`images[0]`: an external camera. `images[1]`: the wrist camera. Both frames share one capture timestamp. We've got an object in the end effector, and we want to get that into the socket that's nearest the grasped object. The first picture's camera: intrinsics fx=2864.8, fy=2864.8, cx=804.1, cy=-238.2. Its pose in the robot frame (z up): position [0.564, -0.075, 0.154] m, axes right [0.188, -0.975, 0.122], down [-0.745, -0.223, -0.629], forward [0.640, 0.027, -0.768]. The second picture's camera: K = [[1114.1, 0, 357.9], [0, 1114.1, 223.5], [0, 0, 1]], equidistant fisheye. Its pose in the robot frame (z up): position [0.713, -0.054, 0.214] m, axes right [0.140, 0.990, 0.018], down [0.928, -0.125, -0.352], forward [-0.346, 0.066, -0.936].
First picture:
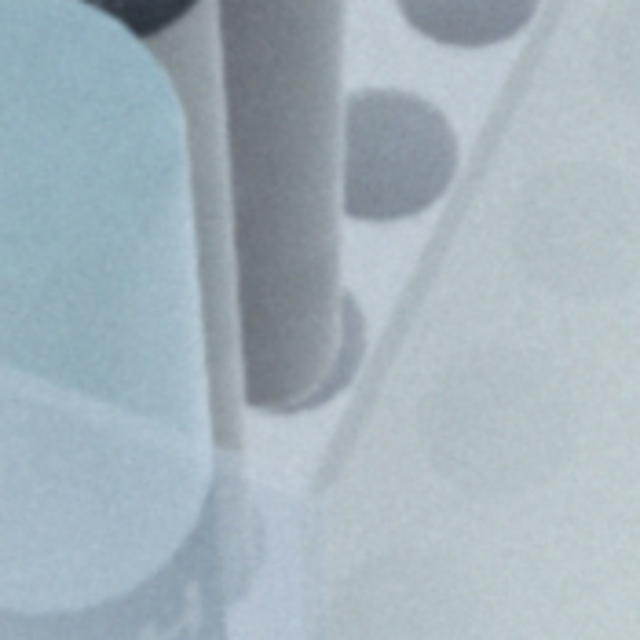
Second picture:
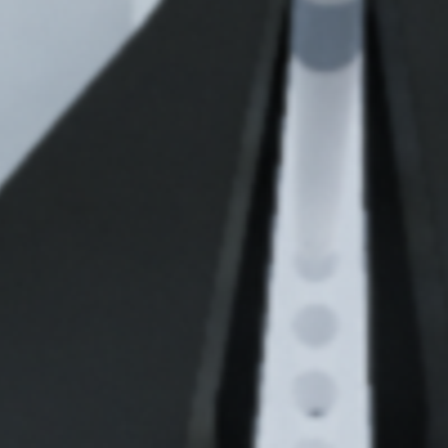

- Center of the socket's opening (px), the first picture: (285, 338)
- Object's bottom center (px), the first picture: (264, 354)
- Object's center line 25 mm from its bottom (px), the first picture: (260, 80)
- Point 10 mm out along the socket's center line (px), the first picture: (282, 254)
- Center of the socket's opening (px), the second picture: (315, 259)
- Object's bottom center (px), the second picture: (314, 241)
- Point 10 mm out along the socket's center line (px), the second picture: (314, 243)
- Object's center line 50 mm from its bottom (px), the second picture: (318, 164)
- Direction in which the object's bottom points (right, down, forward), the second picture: [-0.05, 0.26, 0.97]
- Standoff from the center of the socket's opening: 3 mm
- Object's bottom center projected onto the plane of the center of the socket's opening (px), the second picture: (315, 246)
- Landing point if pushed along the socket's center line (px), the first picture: (266, 380)
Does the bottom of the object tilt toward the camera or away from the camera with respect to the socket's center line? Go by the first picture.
Toward
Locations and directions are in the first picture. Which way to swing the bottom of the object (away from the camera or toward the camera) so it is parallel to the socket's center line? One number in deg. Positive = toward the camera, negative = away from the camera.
-6
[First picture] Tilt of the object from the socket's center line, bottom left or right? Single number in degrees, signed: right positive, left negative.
-1
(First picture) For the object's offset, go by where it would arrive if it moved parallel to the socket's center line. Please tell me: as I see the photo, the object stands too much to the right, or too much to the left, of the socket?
Too much to the left
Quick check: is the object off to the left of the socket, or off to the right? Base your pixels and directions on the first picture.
It's off to the left.
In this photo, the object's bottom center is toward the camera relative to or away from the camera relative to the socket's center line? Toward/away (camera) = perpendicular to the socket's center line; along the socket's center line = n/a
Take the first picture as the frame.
Toward
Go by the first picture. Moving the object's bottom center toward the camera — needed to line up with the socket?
No
